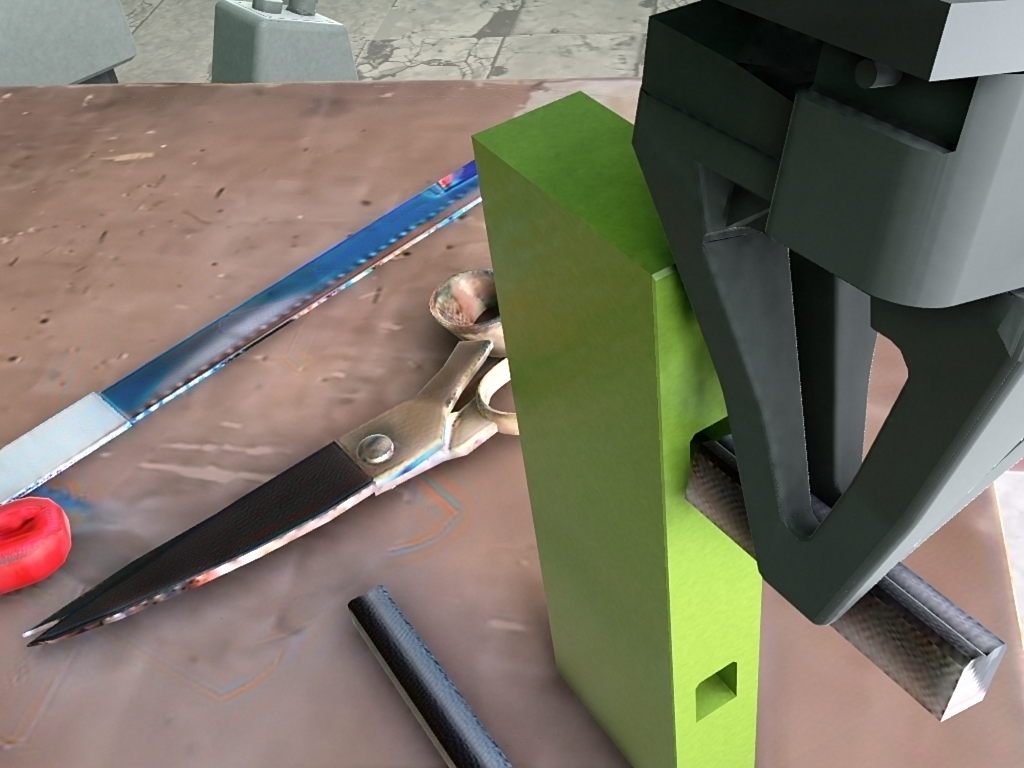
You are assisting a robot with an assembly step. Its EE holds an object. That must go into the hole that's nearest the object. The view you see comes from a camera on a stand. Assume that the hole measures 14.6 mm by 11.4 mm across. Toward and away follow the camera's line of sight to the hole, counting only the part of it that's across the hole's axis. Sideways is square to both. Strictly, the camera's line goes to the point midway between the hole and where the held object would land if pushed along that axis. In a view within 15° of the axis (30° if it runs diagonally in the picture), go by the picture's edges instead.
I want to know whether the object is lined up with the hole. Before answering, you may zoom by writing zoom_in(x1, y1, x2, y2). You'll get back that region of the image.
zoom_in(620, 350, 810, 540)
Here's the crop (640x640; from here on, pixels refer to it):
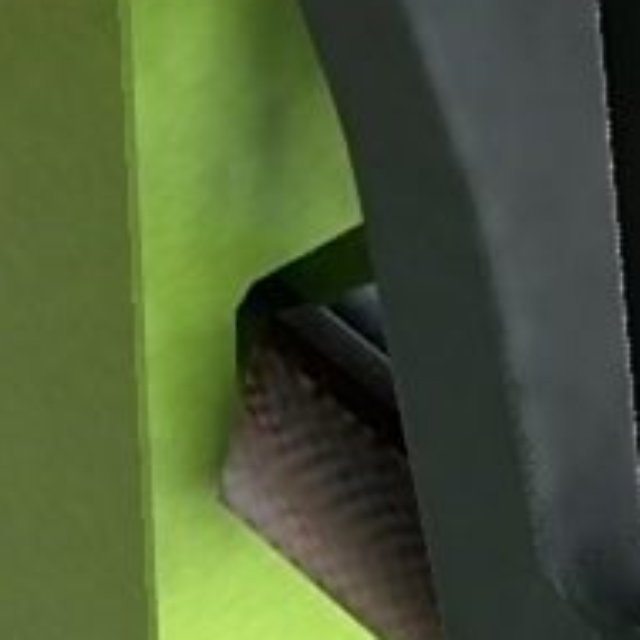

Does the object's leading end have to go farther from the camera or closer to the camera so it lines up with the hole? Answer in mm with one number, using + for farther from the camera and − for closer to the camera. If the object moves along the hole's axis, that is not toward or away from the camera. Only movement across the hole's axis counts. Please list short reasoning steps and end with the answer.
Leading end at (306, 388), hole at (324, 343)
Gap along the axis ≈ 1.2 mm
Pushed straight in, it lands at (292, 375)
Its miss has a component of 1.7 px closer to the camera
Scale that way ≈ 10.61 px/mm
Offset = 1.7 / 10.61 = 0.2 mm
So: 0.2

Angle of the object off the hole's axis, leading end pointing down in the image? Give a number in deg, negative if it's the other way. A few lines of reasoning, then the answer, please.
Leading end at (306, 388)
10 mm back along its center line: (435, 498)
If it were straight, that would be at (433, 503)
The difference has a component of 5.0 px up in the image
At about 20.02 px/mm, that's 5.0 / 20.02 = 0.2 mm
Its rear end leans asin(0.2 / 10) = 1° that way, so its leading end points down in the image
So: 1

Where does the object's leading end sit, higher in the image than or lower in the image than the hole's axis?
lower

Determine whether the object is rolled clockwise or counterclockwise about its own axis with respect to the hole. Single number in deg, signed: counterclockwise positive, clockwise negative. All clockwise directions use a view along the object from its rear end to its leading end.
-16

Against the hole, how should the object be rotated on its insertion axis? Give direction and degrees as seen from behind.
Anticlockwise 16°
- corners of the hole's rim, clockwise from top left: (234, 292), (412, 194), (408, 391), (239, 487)
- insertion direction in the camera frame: [-0.52, -0.53, 0.68]
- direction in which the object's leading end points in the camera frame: [-0.53, -0.50, 0.68]
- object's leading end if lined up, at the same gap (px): (338, 355)
